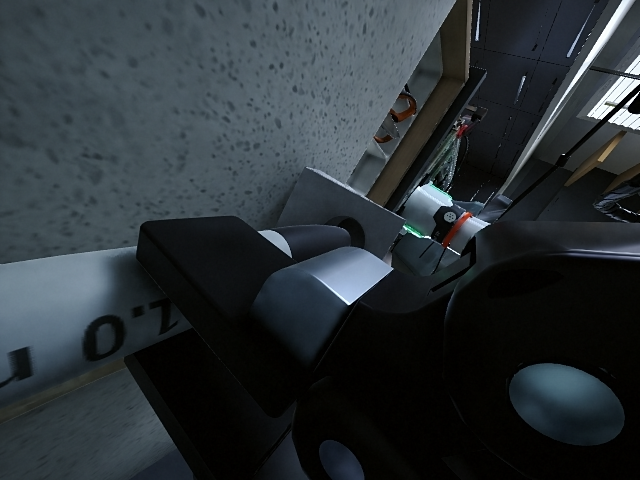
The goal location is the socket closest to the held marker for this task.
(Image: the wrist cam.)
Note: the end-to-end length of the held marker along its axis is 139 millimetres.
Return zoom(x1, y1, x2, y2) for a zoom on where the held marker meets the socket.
zoom(260, 180, 370, 290)
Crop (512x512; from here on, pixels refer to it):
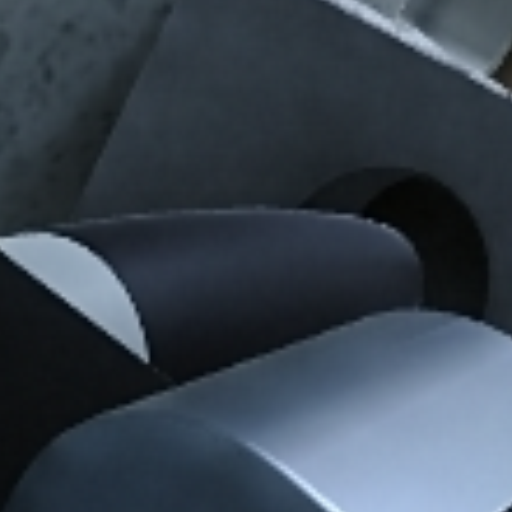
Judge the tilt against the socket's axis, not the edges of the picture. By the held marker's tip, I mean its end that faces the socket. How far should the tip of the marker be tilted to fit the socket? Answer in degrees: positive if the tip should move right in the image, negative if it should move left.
-14°
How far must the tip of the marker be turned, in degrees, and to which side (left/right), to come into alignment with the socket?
14 degrees, left
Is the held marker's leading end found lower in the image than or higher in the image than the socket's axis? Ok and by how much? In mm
Higher, 0.4 mm
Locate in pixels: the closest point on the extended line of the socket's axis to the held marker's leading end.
[370, 288]
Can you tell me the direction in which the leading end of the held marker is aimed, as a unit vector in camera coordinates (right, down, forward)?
[0.52, -0.13, 0.84]
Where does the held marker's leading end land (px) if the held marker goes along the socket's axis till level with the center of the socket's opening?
[375, 283]
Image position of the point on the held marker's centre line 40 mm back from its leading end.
[142, 351]
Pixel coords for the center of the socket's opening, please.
[374, 287]
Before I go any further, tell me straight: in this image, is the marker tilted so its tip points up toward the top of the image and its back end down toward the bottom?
Yes
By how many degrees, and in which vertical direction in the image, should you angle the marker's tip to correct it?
4° down
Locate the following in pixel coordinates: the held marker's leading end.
[371, 285]
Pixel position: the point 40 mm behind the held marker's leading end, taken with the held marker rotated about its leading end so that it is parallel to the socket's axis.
[254, 322]
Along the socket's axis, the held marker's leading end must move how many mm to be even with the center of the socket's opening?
Unclear from nearly end-on: about 0 to 10 mm. A look from the side would help.
